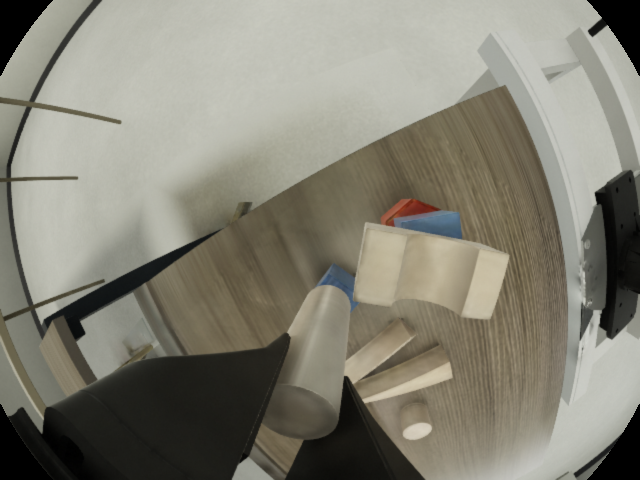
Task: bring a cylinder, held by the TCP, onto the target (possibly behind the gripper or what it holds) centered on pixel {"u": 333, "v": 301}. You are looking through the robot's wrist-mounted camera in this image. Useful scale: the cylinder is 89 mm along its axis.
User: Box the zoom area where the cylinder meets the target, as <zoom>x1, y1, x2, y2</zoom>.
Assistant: <zoom>240, 210, 450, 420</zoom>
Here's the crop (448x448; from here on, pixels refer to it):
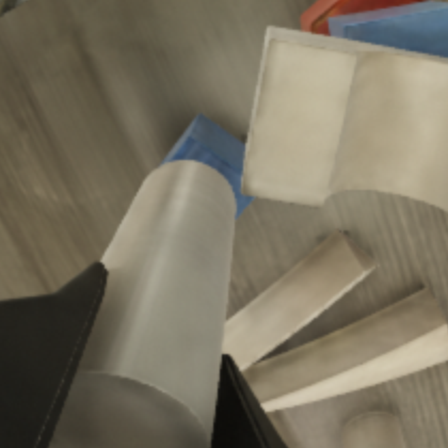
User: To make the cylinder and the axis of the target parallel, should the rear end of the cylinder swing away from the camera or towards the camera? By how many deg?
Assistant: 0°
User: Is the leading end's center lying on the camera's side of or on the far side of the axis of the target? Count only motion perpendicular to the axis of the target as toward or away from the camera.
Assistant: Camera's side
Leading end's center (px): [186, 205]
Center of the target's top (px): [200, 195]
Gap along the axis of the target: 13.9 mm
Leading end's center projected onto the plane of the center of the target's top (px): [192, 188]
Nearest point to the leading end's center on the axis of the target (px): [195, 213]
